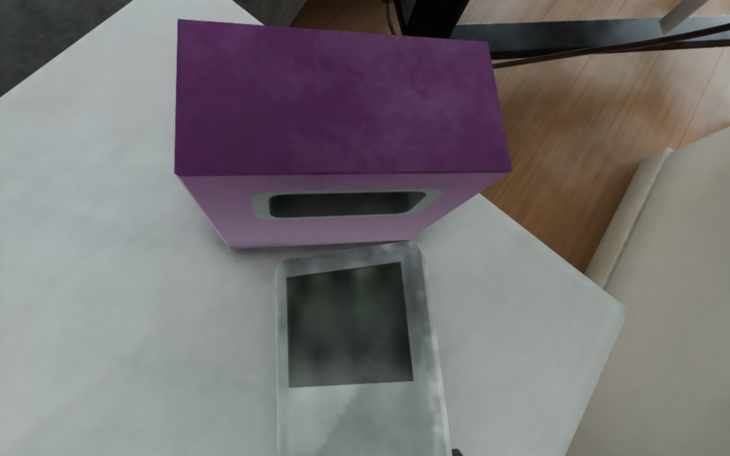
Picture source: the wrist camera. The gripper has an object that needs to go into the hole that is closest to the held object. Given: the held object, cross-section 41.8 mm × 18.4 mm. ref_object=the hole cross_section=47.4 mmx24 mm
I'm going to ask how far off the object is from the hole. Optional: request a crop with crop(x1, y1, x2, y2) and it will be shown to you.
crop(150, 66, 540, 456)
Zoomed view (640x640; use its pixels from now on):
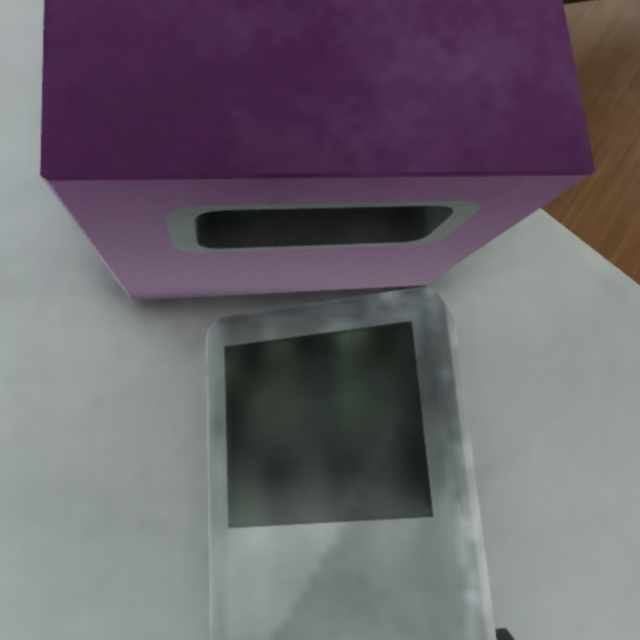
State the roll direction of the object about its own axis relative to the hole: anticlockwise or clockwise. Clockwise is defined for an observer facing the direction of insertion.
Anticlockwise
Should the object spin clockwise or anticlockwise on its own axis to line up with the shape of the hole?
Clockwise
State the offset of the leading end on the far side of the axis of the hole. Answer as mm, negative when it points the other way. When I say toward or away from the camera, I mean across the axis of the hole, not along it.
-6.1
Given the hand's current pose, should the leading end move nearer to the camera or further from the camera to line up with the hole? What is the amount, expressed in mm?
6.1 mm further
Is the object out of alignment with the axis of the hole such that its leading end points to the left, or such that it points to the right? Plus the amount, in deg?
1 degree right
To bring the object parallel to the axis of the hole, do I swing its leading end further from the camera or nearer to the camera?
Nearer
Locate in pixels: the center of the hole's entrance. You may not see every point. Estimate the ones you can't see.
(323, 228)
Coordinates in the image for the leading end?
(329, 308)
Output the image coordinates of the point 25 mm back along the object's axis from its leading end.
(340, 456)
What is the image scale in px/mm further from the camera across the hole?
1.5
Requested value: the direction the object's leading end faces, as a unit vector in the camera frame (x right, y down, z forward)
[-0.08, -0.95, 0.29]
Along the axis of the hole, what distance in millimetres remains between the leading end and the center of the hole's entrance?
16.6 mm
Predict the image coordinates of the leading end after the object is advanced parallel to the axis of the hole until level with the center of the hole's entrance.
(322, 218)
